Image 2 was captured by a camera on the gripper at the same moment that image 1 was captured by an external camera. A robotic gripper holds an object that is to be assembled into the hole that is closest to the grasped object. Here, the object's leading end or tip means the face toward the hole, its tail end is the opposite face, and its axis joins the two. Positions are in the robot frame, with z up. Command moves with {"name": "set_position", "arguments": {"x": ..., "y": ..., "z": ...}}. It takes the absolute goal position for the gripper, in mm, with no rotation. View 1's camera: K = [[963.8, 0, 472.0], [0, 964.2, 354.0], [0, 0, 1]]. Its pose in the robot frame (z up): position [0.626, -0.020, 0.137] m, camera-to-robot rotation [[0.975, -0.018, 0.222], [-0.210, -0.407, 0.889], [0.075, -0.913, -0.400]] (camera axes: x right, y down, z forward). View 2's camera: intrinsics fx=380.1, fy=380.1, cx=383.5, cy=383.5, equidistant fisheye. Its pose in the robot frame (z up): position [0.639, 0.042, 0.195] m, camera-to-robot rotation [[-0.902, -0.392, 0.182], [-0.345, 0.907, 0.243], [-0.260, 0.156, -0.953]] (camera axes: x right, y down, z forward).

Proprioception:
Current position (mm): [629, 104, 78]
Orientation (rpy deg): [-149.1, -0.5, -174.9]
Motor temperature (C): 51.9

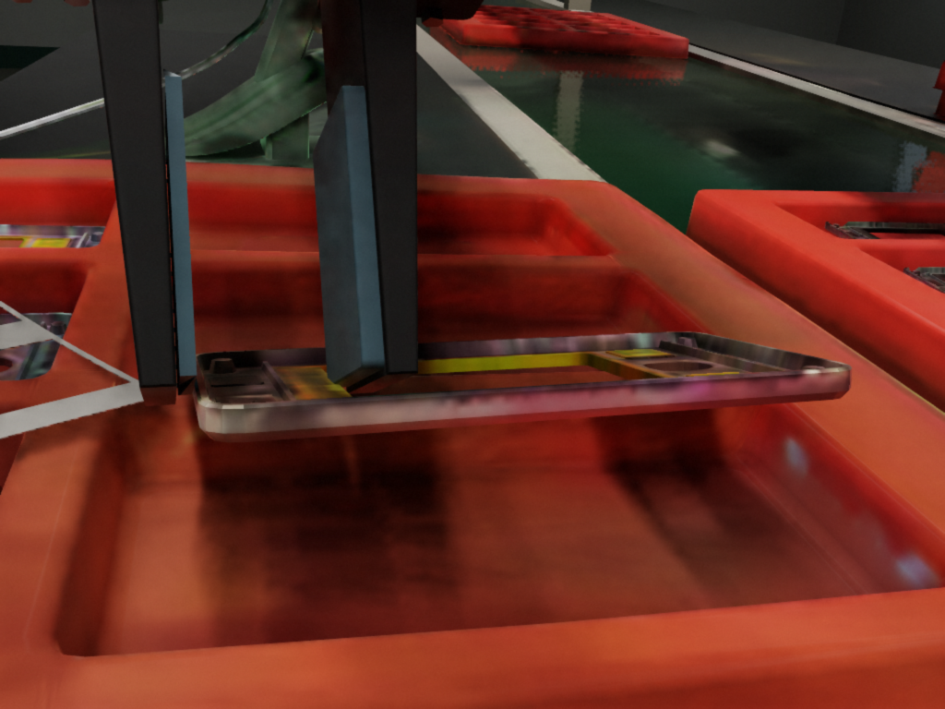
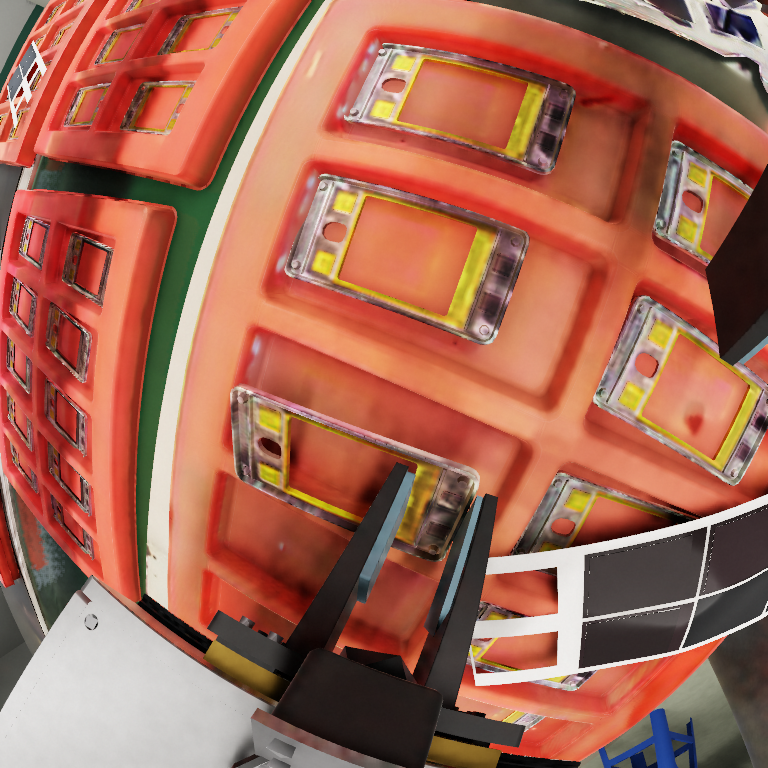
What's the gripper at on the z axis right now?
78 mm
